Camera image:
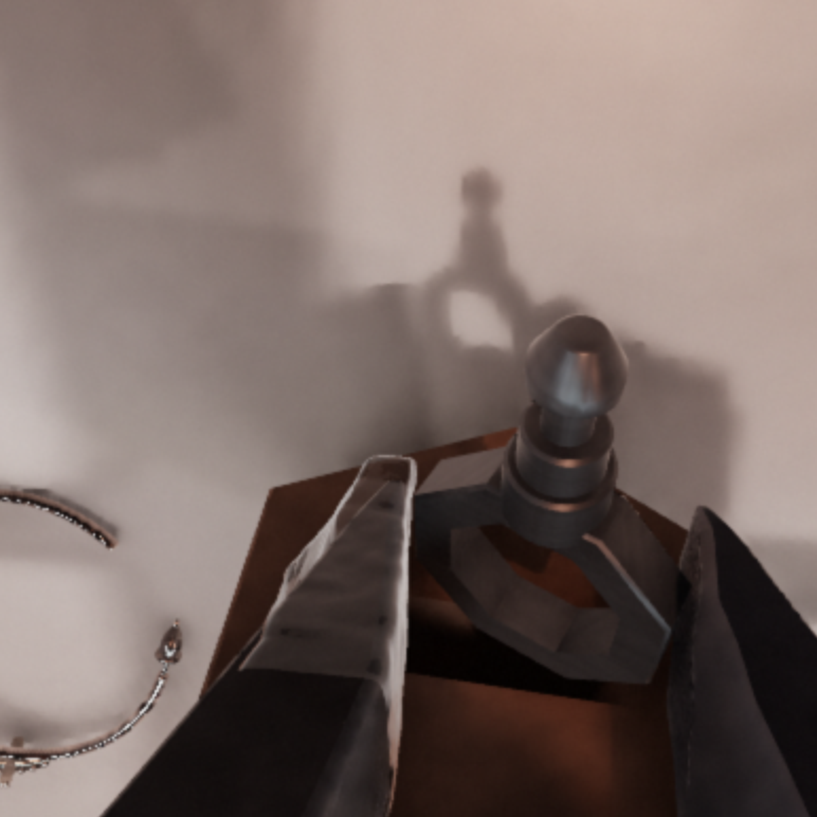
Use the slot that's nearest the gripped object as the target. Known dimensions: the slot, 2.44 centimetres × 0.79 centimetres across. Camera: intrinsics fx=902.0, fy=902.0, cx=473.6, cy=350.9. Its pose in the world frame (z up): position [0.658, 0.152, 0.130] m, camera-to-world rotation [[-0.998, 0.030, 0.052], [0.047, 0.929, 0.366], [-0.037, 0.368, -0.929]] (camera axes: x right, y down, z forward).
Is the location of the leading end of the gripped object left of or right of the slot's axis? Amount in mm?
Right, 2.5 mm
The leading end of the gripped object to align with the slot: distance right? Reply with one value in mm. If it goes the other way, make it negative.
-2.5
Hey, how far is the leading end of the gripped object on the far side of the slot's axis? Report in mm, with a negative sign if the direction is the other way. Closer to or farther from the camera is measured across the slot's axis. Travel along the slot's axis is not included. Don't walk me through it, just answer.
-2.3
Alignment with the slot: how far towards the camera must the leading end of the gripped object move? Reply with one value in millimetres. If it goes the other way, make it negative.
-2.3
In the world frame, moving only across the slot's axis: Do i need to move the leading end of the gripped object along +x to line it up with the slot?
Yes
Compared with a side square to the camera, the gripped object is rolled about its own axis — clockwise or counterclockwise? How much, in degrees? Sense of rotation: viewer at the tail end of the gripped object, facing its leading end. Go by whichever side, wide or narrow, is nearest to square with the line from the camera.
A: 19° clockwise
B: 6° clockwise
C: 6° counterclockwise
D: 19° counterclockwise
A
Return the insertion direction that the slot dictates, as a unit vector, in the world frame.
[0.19, 0.92, -0.33]
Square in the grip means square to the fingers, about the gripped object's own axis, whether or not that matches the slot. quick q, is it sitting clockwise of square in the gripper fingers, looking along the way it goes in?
yes
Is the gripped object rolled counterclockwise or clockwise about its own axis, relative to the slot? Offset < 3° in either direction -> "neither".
Clockwise
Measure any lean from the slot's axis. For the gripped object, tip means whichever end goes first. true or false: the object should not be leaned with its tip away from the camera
true
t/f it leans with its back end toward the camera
true
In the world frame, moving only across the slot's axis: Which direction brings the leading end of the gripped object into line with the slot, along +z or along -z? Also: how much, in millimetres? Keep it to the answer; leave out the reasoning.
-z, 2.6 mm
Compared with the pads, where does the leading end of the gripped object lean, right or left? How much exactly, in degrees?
0°
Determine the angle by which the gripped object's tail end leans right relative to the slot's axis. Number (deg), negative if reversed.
-4
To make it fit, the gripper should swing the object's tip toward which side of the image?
Left
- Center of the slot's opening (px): [498, 646]
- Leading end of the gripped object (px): [532, 632]
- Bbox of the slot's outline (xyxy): [360, 590, 629, 707]
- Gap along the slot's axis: 7.5 mm
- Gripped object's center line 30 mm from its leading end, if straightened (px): [616, 378]
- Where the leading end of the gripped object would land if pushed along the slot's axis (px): [518, 677]
